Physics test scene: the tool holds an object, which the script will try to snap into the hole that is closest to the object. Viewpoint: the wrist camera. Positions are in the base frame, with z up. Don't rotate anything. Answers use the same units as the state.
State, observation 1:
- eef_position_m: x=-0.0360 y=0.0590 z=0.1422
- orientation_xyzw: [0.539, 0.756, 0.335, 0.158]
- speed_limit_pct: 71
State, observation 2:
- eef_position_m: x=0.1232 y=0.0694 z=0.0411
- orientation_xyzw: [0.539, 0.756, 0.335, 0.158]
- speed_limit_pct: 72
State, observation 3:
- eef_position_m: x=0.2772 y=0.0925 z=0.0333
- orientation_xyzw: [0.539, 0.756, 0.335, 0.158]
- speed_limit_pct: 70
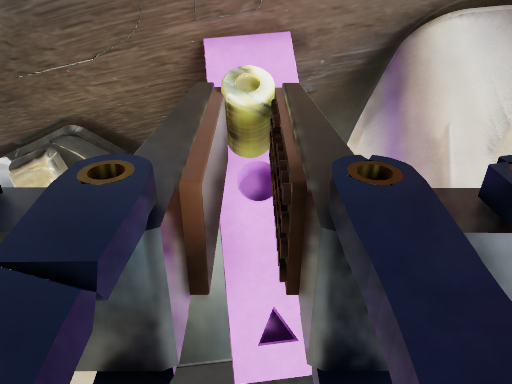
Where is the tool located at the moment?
x=0.2772 y=0.0925 z=0.0333
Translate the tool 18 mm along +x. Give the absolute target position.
x=0.2952 y=0.0925 z=0.0333
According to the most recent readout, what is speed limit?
70%
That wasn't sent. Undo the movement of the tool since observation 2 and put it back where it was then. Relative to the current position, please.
x=-0.1540 y=-0.0231 z=0.0078
